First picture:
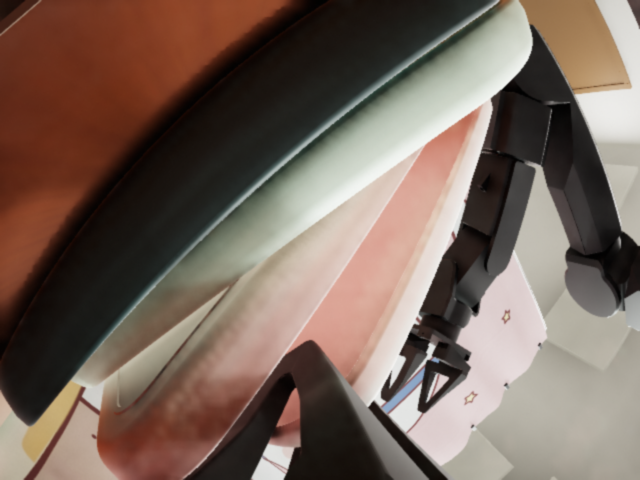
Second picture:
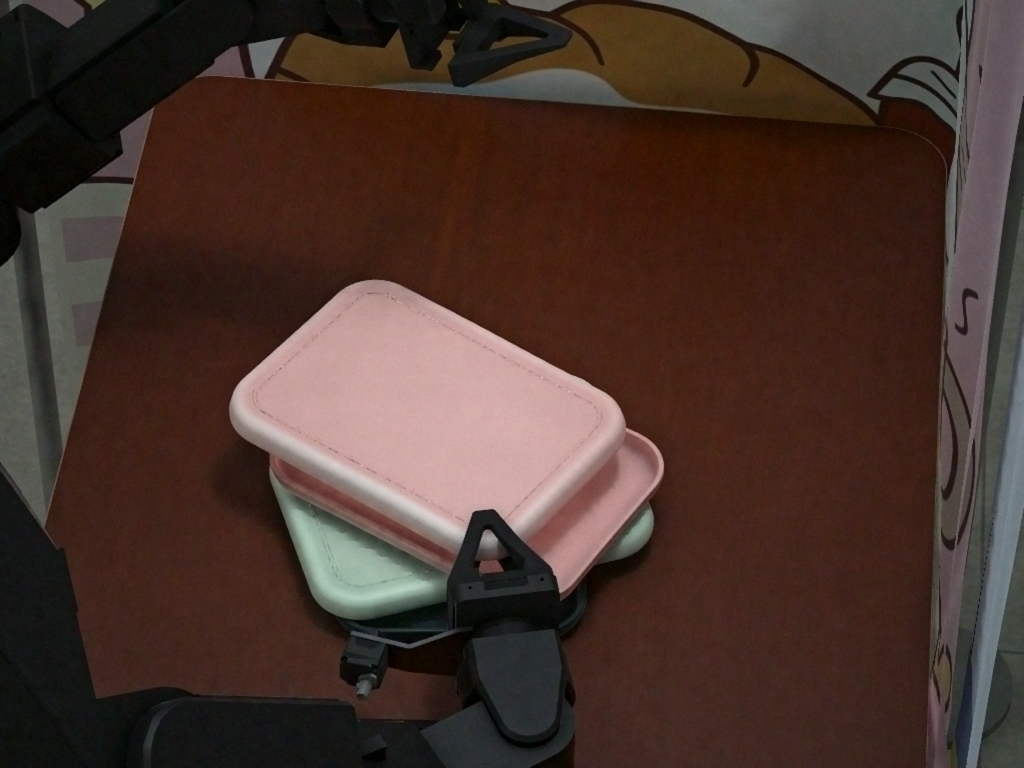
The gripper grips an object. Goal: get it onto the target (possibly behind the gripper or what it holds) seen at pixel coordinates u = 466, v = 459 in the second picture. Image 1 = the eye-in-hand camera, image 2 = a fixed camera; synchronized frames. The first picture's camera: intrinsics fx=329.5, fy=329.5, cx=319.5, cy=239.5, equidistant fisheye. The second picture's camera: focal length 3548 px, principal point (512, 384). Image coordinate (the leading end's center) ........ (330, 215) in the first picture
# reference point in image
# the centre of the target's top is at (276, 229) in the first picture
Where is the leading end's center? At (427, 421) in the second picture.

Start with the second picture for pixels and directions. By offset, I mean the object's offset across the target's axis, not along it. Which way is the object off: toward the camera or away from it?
Away from the camera, 17.5 mm.
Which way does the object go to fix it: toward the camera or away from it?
Toward the camera, 17.5 mm.
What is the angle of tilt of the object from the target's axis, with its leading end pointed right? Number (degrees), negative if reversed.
1
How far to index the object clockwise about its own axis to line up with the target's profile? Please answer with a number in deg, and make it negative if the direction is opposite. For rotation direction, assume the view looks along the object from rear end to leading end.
-3
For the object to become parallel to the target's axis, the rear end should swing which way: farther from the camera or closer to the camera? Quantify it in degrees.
0 degrees
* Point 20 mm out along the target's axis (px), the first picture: (301, 256)
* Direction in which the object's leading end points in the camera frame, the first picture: [-0.64, -0.70, -0.31]
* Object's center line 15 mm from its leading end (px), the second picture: (426, 405)
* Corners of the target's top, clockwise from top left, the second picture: (392, 313), (684, 454), (545, 616), (246, 463)
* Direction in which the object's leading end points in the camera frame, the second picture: [0.00, 0.69, 0.72]
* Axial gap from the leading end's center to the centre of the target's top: 18.4 mm
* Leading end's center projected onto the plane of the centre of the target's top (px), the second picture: (427, 440)
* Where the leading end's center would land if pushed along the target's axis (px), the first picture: (309, 191)
